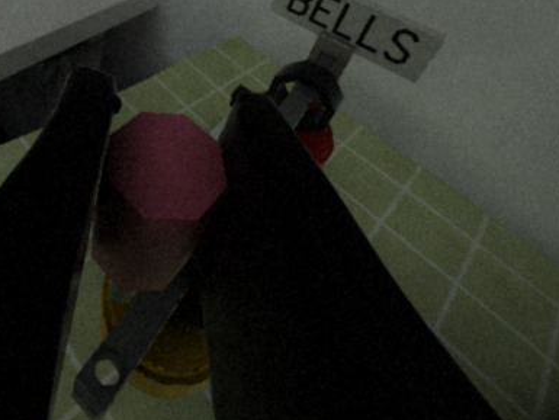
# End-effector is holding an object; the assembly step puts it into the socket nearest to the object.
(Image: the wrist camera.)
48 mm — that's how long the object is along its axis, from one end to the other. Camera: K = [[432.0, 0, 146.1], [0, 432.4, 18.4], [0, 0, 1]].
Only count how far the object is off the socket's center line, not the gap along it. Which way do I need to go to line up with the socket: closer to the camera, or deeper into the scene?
Closer to the camera.
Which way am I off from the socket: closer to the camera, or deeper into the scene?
Deeper into the scene.
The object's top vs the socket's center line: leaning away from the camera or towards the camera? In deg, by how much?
4 degrees towards
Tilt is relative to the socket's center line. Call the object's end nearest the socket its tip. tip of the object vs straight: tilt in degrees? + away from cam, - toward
+4°
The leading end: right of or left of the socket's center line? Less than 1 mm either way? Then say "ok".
Left
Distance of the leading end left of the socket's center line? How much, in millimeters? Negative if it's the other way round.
3
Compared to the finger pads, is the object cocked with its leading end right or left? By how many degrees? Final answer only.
0 degrees
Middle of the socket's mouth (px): (109, 366)
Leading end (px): (118, 297)
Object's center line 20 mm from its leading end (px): (134, 253)
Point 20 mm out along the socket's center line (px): (121, 331)
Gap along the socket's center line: 29 mm
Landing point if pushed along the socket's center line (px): (101, 352)
